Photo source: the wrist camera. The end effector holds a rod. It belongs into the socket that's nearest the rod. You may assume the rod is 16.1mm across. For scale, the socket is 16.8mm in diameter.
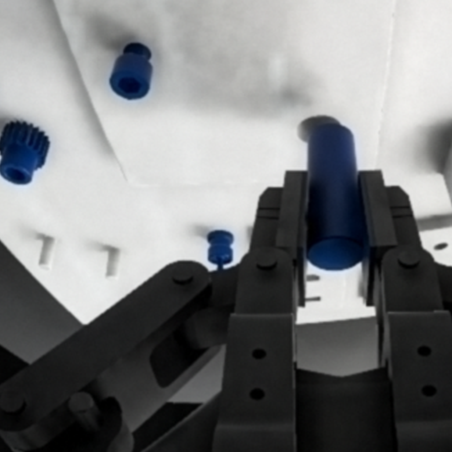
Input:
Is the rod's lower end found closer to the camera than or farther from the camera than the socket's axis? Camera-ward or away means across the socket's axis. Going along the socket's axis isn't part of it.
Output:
closer
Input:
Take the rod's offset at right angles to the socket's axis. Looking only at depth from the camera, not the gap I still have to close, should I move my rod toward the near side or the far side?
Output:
Toward the far side.
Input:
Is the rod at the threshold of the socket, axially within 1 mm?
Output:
no
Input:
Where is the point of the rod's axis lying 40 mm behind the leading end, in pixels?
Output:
(334, 230)
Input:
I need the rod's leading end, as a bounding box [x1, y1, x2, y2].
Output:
[307, 122, 354, 157]
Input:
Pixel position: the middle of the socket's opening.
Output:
(318, 130)
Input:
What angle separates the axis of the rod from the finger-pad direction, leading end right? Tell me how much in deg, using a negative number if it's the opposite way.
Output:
-1
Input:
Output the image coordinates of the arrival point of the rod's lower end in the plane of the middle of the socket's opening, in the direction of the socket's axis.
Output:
(326, 111)
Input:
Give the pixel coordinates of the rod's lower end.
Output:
(330, 140)
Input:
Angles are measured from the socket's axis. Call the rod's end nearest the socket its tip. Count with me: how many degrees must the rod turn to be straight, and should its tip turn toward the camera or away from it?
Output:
12 degrees, toward the camera.
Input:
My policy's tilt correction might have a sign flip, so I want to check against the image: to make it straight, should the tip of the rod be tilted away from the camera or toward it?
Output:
The tip should be tilted toward the camera.
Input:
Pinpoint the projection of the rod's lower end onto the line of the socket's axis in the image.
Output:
(322, 159)
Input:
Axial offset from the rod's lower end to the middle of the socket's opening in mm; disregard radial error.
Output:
13.6 mm
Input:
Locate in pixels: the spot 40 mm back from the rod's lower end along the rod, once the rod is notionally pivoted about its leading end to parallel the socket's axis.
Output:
(346, 243)
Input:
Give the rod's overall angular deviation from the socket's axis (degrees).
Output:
12°
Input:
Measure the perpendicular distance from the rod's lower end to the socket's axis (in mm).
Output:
11.0 mm
